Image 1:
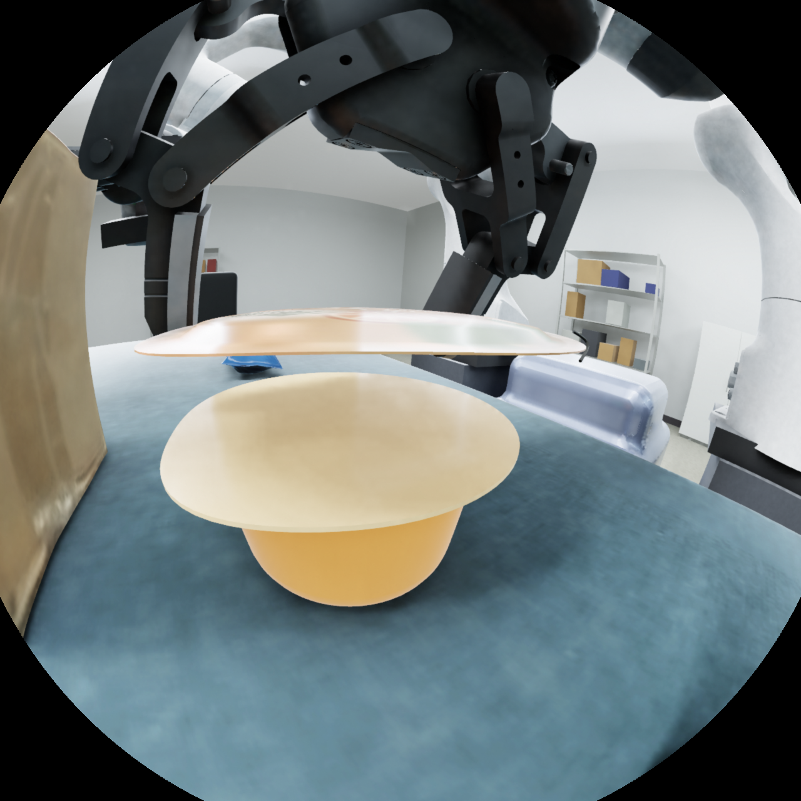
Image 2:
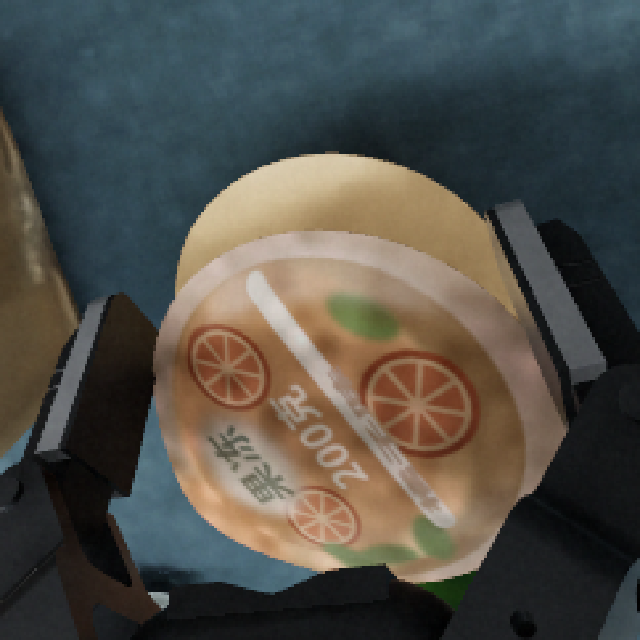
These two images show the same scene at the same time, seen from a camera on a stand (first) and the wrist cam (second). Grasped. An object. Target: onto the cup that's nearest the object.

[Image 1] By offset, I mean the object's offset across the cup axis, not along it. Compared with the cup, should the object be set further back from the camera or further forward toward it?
Further back
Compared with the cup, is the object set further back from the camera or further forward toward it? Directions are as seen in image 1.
Further forward
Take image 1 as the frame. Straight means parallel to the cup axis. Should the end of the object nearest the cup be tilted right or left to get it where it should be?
left
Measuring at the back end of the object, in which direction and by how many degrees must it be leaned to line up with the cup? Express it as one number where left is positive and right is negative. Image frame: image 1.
-2°
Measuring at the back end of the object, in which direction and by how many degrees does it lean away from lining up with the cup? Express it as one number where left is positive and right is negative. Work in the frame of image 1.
+2°
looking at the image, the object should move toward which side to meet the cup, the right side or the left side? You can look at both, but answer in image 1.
the left side
